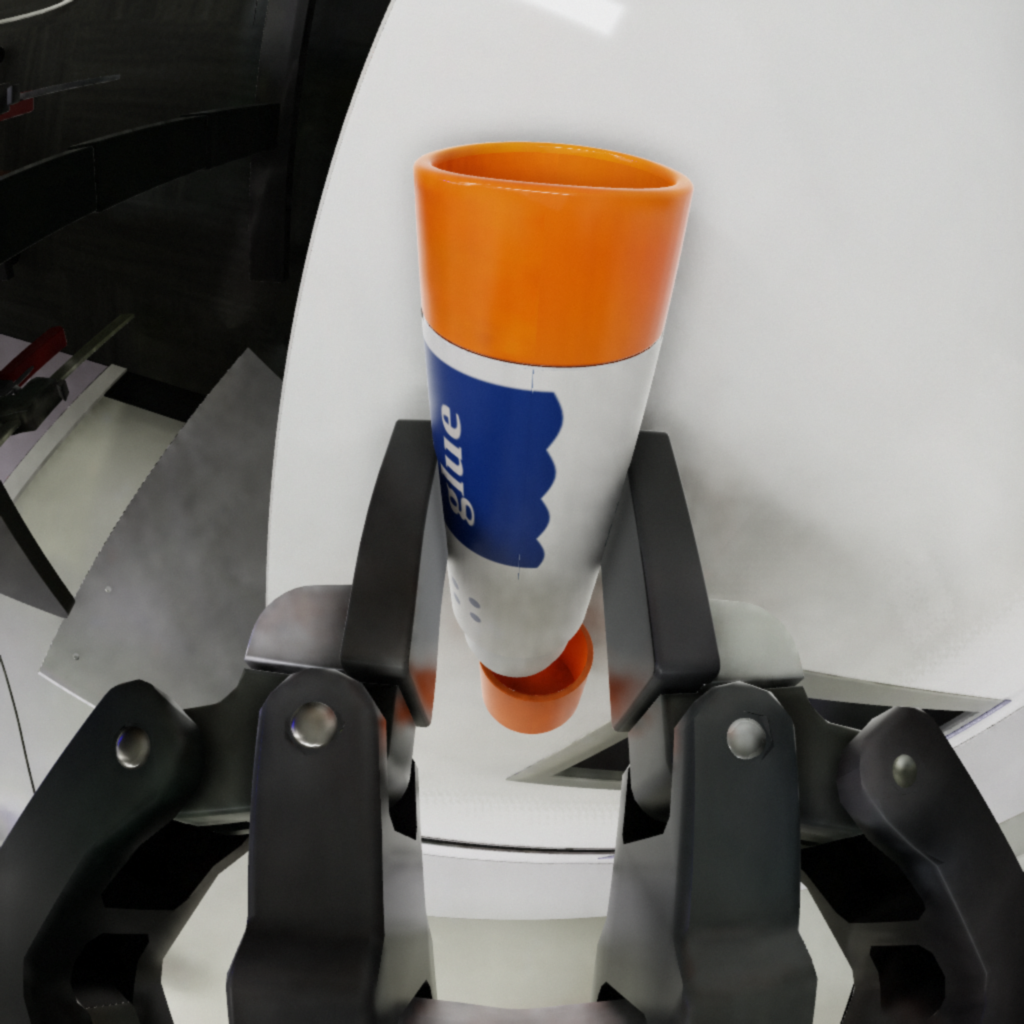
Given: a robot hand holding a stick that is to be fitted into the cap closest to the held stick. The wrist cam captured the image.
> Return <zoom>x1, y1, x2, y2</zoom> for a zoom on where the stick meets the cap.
<zoom>260, 220, 880, 840</zoom>
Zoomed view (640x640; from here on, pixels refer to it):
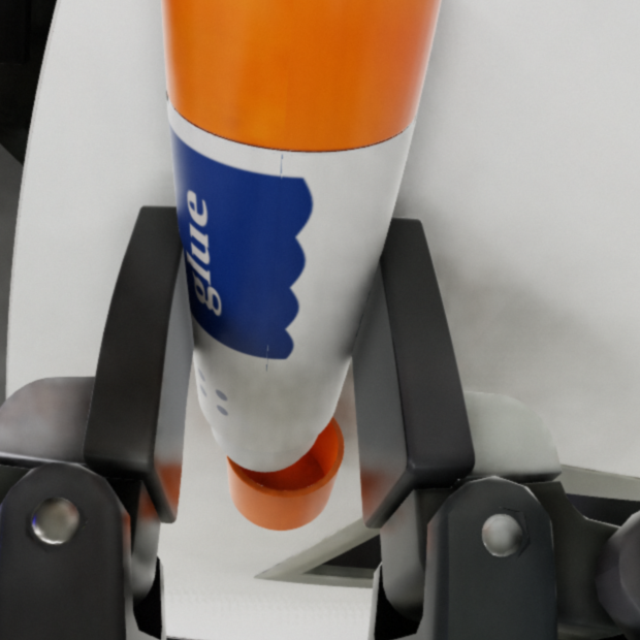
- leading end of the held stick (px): (264, 428)
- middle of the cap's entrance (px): (285, 442)
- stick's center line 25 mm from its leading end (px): (270, 366)
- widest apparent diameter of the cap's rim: 107 px
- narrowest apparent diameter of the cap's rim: 92 px
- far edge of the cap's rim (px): (288, 398)
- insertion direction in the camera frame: [-0.02, 0.70, 0.72]
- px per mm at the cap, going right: 4.4
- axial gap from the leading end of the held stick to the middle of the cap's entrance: 4.6 mm
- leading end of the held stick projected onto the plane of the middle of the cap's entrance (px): (264, 438)
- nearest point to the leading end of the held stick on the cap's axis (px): (286, 432)

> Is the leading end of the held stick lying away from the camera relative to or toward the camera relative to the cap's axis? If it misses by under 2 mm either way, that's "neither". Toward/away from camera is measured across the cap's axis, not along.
neither

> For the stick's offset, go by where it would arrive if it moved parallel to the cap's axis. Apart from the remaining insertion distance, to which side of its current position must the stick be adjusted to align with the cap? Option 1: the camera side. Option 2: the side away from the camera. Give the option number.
1

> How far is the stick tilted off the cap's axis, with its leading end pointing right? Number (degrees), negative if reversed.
-1

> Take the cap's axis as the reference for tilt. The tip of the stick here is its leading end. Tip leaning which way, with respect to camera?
Away from the camera.
